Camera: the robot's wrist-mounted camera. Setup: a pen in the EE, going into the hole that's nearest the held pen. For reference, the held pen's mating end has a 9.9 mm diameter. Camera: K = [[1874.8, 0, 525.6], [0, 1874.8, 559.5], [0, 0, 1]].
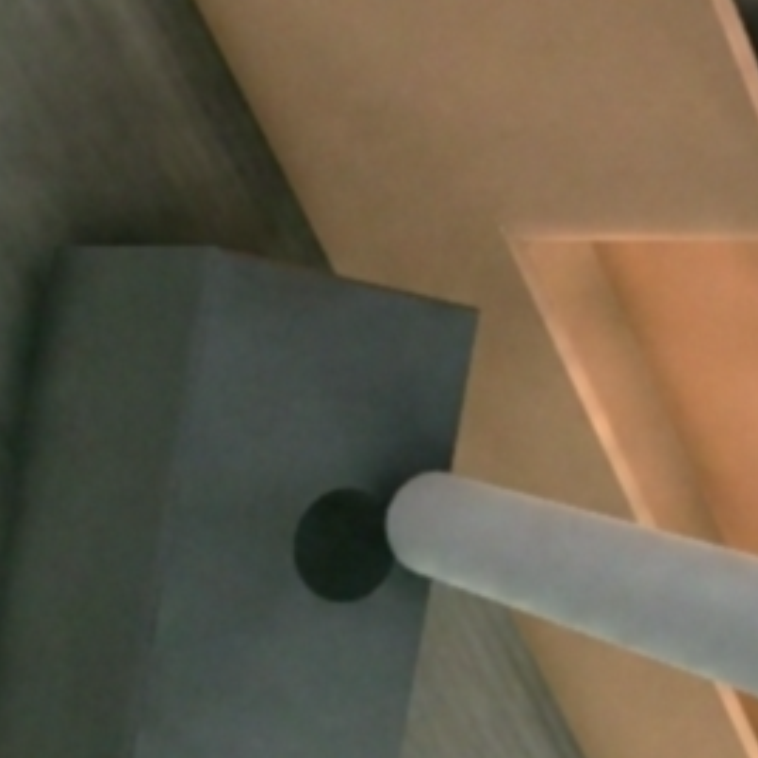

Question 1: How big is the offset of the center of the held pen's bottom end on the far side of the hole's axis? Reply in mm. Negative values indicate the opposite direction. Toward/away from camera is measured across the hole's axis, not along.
+6.7
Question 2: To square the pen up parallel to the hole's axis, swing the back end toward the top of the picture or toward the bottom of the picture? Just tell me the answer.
Up
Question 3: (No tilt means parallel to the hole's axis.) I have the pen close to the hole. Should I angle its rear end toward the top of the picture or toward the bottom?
Top
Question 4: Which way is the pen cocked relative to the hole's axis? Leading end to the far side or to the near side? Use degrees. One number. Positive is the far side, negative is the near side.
+0.4
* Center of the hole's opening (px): (346, 545)
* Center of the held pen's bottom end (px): (426, 520)
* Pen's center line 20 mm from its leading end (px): (534, 555)
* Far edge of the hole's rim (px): (395, 558)
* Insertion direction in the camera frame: [-0.54, -0.14, 0.83]
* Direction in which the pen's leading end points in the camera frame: [-0.52, -0.17, 0.84]
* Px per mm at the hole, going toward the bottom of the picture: 10.3
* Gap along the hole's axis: 2.3 mm
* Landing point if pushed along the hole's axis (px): (415, 518)
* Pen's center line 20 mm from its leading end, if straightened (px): (538, 548)
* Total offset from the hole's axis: 7.9 mm
